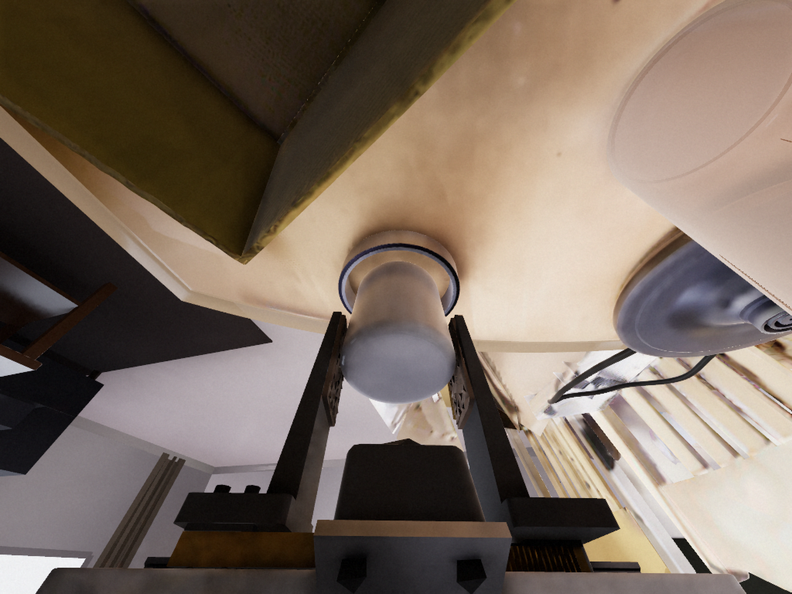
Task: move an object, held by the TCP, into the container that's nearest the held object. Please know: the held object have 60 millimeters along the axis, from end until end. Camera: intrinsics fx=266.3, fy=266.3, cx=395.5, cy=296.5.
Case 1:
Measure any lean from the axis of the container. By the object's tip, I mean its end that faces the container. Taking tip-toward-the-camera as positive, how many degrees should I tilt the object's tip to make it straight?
11 degrees
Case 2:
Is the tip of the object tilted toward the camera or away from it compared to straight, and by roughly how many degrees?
Away from the camera, 11°
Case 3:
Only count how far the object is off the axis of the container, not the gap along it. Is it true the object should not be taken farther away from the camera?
No
